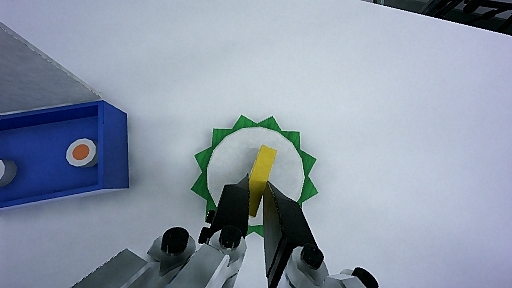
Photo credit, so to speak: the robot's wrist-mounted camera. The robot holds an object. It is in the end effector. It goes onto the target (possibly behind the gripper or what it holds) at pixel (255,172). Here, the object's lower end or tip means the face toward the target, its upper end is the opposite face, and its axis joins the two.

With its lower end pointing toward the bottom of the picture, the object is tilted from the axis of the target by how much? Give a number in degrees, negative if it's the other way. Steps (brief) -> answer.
Lower end at [256, 181]
10 mm back along its center line: [259, 177]
If it were straight, that would be at [256, 180]
The difference has a component of 3.1 px toward the top of the picture
At about 1.68 px/mm, that's 3.1 / 1.68 = 1.8 mm
Its upper end leans asin(1.8 / 10) = 10° that way, so its lower end points toward the bottom of the picture
=> 10
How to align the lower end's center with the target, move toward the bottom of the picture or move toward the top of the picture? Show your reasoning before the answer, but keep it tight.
Lower end at [256, 181], target at [255, 172]
Gap along the axis ≈ 18.7 mm
Pushed straight on, it lands at [255, 181]
Its miss has a component of 8.8 px toward the bottom of the picture
Scale that way ≈ 1.32 px/mm
Offset = 8.8 / 1.32 = 6.7 mm
=> up
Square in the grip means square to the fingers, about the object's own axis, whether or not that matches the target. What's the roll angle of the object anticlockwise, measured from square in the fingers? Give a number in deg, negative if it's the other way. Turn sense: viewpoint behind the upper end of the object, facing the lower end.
-8
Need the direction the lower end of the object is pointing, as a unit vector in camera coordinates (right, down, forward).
[-0.18, 0.40, 0.90]
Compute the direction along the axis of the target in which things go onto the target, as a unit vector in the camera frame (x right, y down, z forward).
[-0.03, 0.23, 0.97]
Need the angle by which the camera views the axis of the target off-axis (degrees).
4
